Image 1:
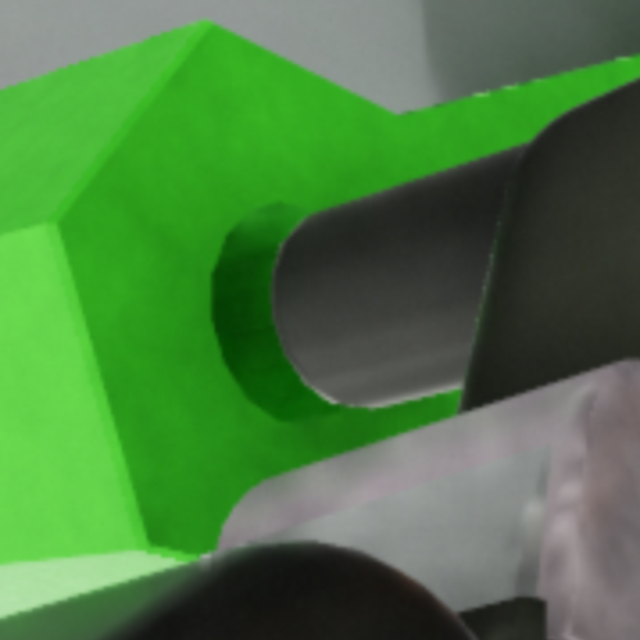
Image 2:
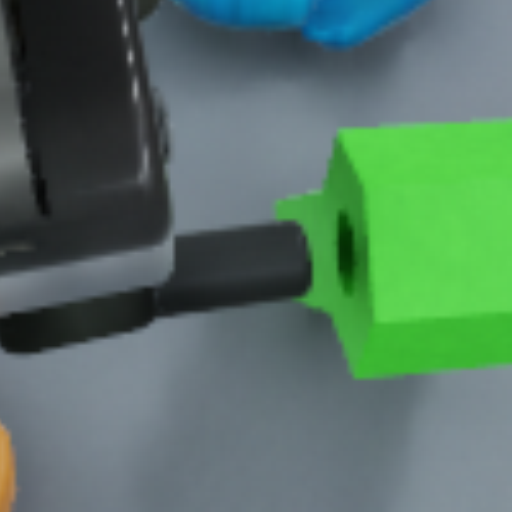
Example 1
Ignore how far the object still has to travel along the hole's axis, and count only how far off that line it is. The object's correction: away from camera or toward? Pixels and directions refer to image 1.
Away from the camera.
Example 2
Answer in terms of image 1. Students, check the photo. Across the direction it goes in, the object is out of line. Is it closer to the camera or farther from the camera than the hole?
Closer
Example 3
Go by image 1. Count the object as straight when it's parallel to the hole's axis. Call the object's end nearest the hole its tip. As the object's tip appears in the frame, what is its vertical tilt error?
Tip tilted down
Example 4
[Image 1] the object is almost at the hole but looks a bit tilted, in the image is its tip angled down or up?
its tip is angled down.
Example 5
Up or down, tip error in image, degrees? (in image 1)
Down 3°
